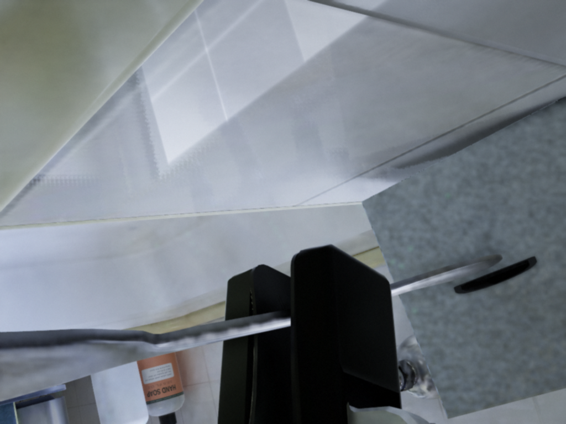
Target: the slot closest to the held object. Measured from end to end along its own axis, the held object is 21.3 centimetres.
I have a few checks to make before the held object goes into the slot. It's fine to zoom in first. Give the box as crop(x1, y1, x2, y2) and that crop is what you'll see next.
crop(316, 150, 566, 400)
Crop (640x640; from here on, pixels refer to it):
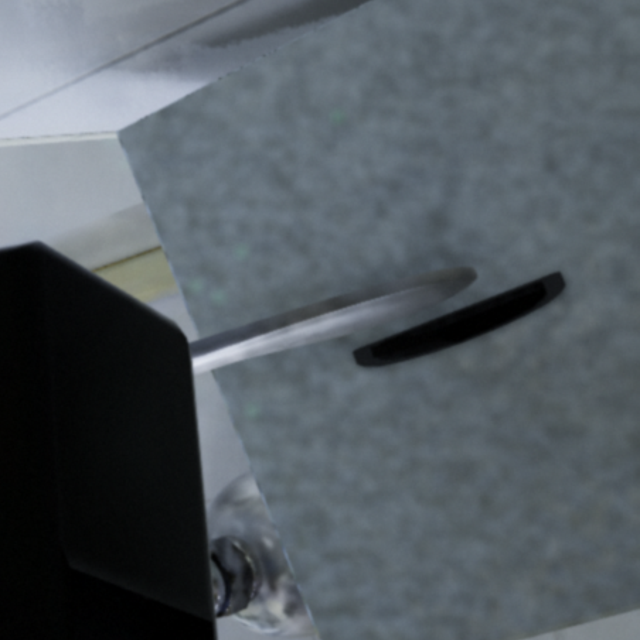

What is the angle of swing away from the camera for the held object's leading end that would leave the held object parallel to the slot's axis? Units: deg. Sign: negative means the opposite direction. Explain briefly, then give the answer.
If it were straight, the held object would be seen about 18° from end-on
It's seen about 18° from end-on
Its rear end leans 18 - 18 = 0°
Final answer: 0

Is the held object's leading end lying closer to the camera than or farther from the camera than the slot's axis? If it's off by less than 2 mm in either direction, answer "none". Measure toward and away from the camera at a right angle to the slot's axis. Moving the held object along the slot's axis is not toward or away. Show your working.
Leading end at (423, 302), slot at (458, 327)
Gap along the axis ≈ 1.7 mm
Pushed straight in, it lands at (427, 302)
Its miss has a component of 22.4 px farther from the camera
Scale that way ≈ 8.43 px/mm
Offset = 22.4 / 8.43 = 2.7 mm
Final answer: Farther

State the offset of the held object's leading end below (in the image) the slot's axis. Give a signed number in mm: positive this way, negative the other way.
-3.7
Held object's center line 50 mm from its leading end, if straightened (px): (252, 338)
